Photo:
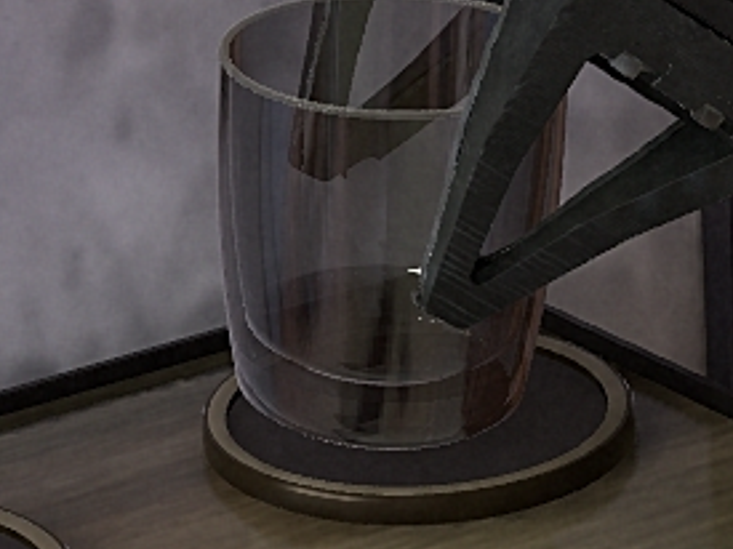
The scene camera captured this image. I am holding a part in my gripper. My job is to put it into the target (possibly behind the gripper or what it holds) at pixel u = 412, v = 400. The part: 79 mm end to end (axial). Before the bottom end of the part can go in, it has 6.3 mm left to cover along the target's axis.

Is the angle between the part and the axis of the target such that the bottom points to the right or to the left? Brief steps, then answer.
Bottom at (378, 380)
50 mm back along its center line: (386, 174)
If it were straight, that would be at (360, 166)
The difference has a component of 24.9 px to the right
At about 4.81 px/mm, that's 24.9 / 4.81 = 5.2 mm
Its back end leans asin(5.2 / 50) = 6° that way, so its bottom points to the left
Answer: left
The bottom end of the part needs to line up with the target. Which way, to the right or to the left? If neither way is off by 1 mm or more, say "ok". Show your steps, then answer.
Bottom at (378, 380), target at (412, 400)
Gap along the axis ≈ 6.3 mm
Pushed straight in, it lands at (380, 406)
Its miss has a component of 32.4 px to the left
Scale that way ≈ 4.63 px/mm
Offset = 32.4 / 4.63 = 7.0 mm
Answer: right
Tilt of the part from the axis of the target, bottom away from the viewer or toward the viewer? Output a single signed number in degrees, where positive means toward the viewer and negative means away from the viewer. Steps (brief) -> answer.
If it were straight, the part would be seen about 66° from end-on
It's seen about 61° from end-on
Its back end leans 66 - 61 = 5° toward the viewer, so its bottom points away from the viewer
Answer: -5
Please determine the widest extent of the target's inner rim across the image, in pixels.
387
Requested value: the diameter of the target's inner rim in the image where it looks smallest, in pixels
157
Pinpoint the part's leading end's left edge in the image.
(236, 375)
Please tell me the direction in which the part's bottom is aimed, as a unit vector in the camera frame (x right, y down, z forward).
[0.06, 0.91, 0.40]
